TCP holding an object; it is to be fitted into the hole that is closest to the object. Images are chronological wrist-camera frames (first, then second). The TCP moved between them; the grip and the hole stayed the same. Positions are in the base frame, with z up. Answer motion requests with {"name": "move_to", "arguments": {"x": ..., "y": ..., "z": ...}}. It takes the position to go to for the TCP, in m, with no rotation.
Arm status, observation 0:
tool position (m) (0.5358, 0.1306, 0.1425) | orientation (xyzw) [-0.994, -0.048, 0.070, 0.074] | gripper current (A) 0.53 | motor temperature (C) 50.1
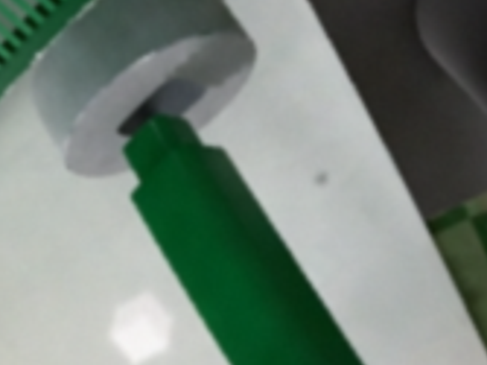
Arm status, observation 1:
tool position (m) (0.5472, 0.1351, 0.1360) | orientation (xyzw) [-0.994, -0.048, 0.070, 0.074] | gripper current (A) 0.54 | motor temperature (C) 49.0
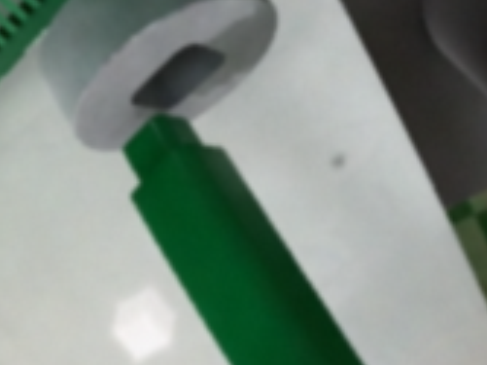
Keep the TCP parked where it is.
{"name": "move_to", "arguments": {"x": 0.5472, "y": 0.1351, "z": 0.1360}}

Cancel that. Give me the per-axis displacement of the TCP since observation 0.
(0.0114, 0.0045, -0.0065)
